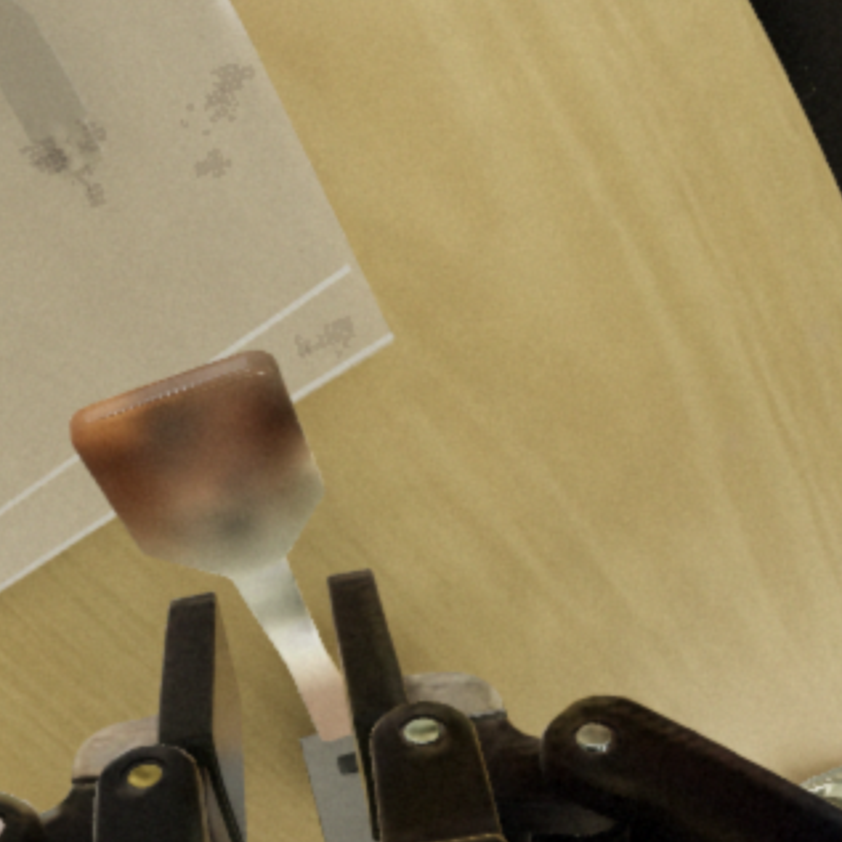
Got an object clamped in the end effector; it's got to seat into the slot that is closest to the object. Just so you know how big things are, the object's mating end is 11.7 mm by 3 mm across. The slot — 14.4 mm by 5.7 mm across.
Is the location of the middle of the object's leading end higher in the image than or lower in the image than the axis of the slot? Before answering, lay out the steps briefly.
Leading end at [345, 730], slot at [363, 759]
Gap along the axis ≈ 49.4 mm
Pushed straight in, it lands at [368, 764]
Its miss has a component of 5.2 px toward the bottom of the picture
Scale that way ≈ 3.51 px/mm
Offset = 5.2 / 3.51 = 1.5 mm
Final answer: lower

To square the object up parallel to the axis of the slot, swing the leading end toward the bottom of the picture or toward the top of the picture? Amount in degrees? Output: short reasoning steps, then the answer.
Leading end at [345, 730]
50 mm back along its center line: [313, 671]
If it were straight, that would be at [311, 677]
The difference has a component of 6.0 px toward the top of the picture
At about 5.24 px/mm, that's 6.0 / 5.24 = 1.1 mm
Its rear end leans asin(1.1 / 50) = 1° that way, so its leading end points toward the bottom of the picture
Final answer: 1° up

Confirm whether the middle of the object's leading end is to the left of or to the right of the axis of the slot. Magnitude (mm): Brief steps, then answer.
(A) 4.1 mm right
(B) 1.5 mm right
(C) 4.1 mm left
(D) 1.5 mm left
Leading end at [345, 730], slot at [363, 759]
Gap along the axis ≈ 49.4 mm
Pushed straight in, it lands at [368, 764]
Its miss has a component of 5.2 px to the right
Scale that way ≈ 3.58 px/mm
Offset = 5.2 / 3.58 = 1.5 mm
Final answer: B

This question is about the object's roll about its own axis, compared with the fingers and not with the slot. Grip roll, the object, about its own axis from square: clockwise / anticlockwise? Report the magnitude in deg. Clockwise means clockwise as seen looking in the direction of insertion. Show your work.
Across its leading end, its midline runs from [323, 737] to [368, 722]
Square in the fingers, that would run from [323, 734] to [368, 726]
So it's rolled about 8° anticlockwise
Final answer: 8° anticlockwise
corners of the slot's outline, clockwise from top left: [335, 756], [385, 743], [391, 762], [340, 776]
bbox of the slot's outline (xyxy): [335, 743, 391, 776]
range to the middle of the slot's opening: 28.2 cm
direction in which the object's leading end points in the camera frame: [0.10, 0.45, 0.89]
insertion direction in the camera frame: [0.11, 0.43, 0.90]
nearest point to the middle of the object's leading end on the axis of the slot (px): [339, 724]
